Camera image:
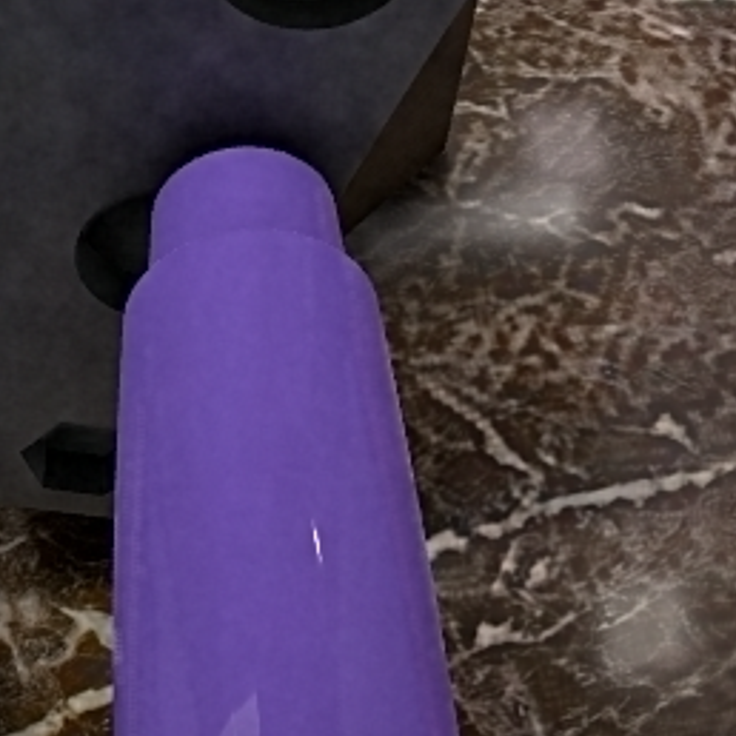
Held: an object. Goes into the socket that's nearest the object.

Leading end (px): (243, 214)
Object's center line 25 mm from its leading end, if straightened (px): (254, 337)
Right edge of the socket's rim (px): (247, 253)
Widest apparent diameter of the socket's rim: 172 px
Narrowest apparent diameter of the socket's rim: 129 px
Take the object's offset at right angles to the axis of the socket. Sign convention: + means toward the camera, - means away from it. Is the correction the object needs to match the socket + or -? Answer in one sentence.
The correction is -.
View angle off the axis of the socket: 39 deg
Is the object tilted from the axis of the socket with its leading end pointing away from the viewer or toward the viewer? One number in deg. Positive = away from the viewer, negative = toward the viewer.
-4
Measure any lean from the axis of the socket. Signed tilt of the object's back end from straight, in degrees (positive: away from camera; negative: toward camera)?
+4°
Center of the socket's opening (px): (160, 257)
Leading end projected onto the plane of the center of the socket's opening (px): (242, 197)
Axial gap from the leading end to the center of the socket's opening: 4.0 mm
